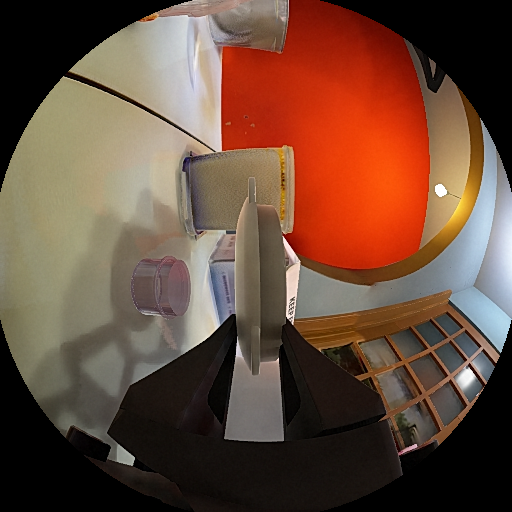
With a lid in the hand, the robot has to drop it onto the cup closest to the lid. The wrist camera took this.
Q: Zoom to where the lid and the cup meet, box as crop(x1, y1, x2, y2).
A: crop(90, 130, 310, 350)
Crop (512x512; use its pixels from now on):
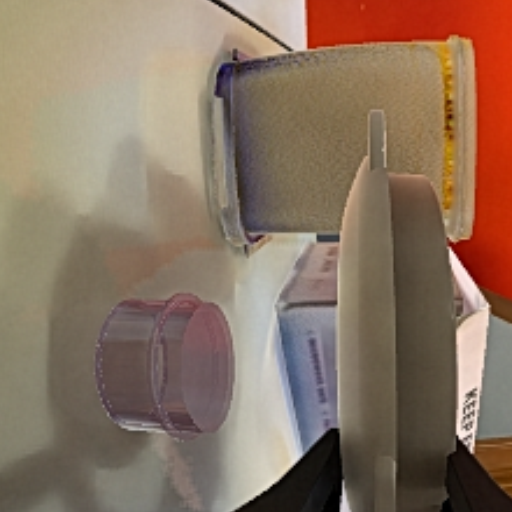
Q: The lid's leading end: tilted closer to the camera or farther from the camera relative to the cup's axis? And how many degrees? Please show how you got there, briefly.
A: If it were straight, the lid would be seen about 84° from end-on
It's seen about 87° from end-on
Its tail end leans 87 - 84 = 3° farther from the camera, so its leading end points closer to the camera
Answer: 3° closer
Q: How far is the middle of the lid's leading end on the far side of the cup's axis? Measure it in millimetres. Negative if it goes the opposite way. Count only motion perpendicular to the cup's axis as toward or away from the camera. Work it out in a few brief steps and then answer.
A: Leading end at (346, 357), cup at (211, 367)
Gap along the axis ≈ 38.9 mm
Pushed straight on, it lands at (241, 357)
Its miss has a component of 29.9 px farther from the camera
Scale that way ≈ 1.1 px/mm
Offset = 29.9 / 1.1 = 27.2 mm
Answer: 27.2
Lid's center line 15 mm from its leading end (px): (389, 357)
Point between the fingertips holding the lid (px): (391, 447)
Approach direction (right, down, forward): [-1.00, 0.02, 0.01]
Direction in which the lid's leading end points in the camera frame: [-1.00, 0.01, -0.05]
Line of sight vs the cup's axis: 66°
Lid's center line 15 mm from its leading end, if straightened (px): (389, 357)
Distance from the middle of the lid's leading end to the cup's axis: 27.3 mm
